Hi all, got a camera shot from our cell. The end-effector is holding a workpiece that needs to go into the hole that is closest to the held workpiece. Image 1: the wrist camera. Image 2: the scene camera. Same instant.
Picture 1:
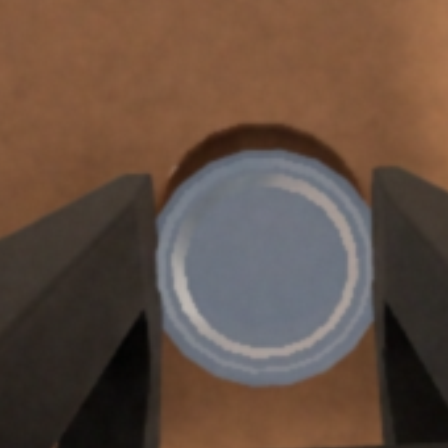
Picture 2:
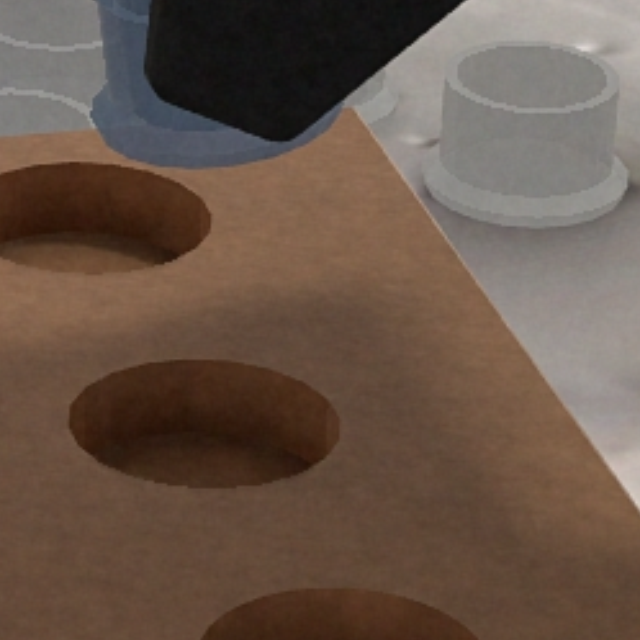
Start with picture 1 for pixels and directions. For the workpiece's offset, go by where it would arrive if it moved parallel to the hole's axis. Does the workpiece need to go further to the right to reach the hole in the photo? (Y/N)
N

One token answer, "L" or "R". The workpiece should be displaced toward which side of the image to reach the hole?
L

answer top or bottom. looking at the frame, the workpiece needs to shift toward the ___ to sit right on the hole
top

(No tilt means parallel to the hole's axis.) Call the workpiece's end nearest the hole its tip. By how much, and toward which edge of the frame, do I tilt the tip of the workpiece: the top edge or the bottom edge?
8.1° toward the top edge

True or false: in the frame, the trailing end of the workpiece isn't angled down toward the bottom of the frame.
True
